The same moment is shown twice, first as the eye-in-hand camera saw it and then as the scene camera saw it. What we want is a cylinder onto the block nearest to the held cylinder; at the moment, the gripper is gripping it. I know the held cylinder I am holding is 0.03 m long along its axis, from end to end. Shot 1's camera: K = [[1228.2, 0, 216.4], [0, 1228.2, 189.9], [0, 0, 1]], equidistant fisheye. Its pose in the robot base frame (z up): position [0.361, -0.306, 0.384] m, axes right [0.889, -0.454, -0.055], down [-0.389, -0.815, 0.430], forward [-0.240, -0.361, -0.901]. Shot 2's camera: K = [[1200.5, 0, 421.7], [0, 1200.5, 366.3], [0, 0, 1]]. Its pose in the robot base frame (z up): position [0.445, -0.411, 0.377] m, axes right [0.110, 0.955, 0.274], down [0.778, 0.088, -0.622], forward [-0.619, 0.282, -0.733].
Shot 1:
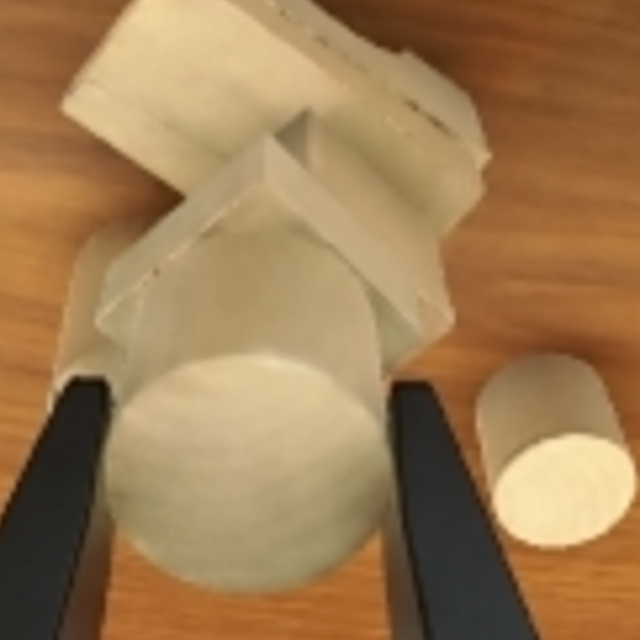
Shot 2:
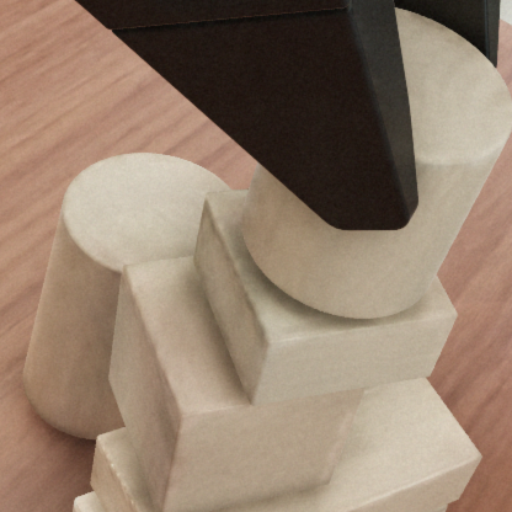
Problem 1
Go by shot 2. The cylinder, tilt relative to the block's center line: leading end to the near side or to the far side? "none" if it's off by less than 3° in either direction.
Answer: none

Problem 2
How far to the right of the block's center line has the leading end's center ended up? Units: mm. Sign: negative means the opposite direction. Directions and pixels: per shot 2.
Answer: 0.6
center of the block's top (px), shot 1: (258, 332)
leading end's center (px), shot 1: (255, 339)
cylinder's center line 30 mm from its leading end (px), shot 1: (249, 481)
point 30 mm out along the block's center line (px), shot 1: (251, 488)
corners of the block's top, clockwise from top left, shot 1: (90, 323), (263, 177), (428, 339), (254, 465)
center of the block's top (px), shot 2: (331, 252)
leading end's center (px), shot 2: (339, 240)
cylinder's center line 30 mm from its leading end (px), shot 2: (408, 81)
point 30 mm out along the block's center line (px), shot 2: (383, 87)
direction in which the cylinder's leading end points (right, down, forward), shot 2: [-0.34, 0.58, 0.74]
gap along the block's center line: 2.4 mm
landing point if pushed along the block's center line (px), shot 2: (336, 252)
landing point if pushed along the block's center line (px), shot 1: (255, 328)
